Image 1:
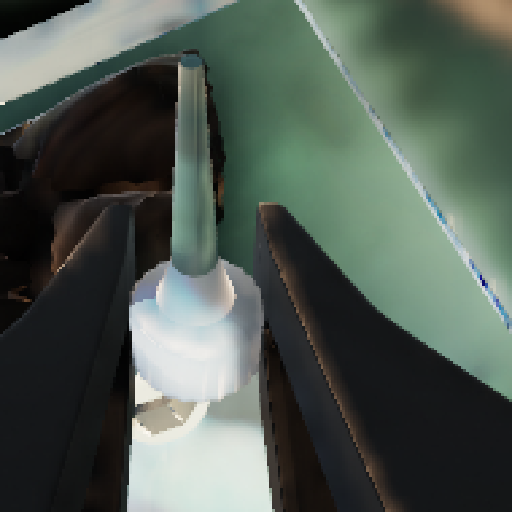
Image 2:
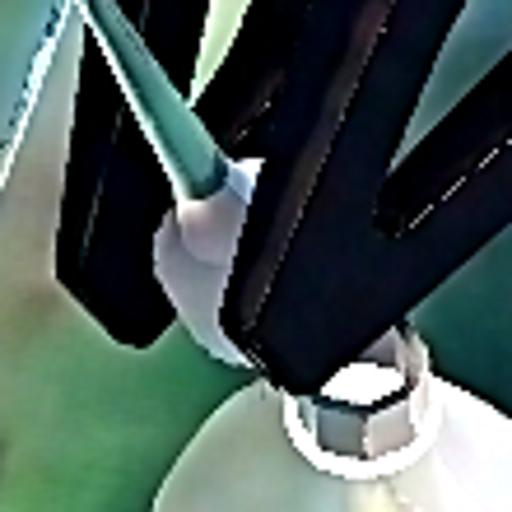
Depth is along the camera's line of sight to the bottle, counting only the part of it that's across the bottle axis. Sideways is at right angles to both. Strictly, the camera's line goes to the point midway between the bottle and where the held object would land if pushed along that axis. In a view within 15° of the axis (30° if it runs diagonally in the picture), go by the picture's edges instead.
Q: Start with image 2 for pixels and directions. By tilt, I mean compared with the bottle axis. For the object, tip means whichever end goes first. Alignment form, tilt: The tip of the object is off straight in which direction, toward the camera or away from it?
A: The tip is off straight by 2° toward the camera.
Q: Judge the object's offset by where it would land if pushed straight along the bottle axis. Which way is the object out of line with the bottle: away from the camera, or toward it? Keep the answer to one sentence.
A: It is out of line away from the camera.
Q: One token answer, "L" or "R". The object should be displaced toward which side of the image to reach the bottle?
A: R
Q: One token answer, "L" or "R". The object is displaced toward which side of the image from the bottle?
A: L
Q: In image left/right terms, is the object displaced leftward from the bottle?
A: Yes
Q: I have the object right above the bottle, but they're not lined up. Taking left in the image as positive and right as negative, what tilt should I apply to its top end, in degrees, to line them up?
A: -16°
